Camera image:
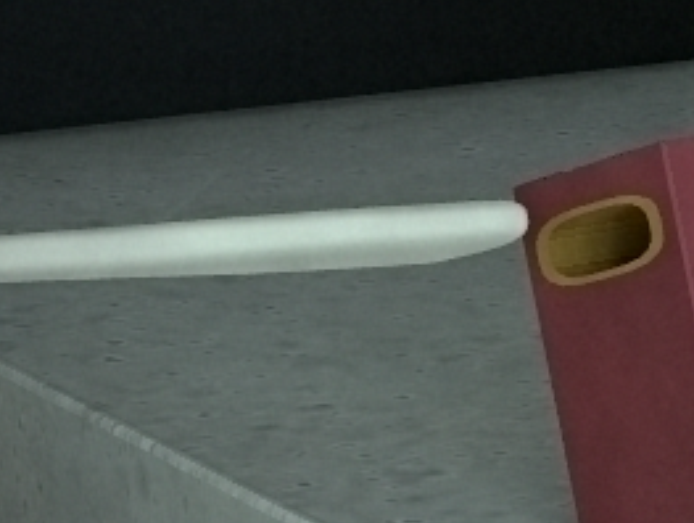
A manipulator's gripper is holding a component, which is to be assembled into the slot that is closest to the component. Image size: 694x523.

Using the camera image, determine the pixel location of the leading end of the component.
[477, 231]
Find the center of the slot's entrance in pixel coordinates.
[599, 240]
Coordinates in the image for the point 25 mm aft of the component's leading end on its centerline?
[333, 240]
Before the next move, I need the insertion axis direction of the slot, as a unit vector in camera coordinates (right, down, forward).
[0.81, -0.13, 0.57]
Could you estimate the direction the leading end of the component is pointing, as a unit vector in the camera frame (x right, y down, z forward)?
[0.66, -0.04, 0.75]
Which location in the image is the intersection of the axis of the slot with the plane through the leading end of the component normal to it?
[477, 260]
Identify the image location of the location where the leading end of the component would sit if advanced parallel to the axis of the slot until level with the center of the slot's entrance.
[599, 212]
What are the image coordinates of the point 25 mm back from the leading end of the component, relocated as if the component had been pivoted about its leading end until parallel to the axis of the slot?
[304, 258]
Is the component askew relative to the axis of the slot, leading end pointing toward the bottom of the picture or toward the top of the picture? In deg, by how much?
Down, 3.8°
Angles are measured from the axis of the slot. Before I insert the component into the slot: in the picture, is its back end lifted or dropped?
Lifted
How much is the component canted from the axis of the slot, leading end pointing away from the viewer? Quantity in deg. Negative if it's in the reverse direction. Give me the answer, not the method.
+14.1
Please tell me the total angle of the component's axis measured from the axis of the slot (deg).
14.6°
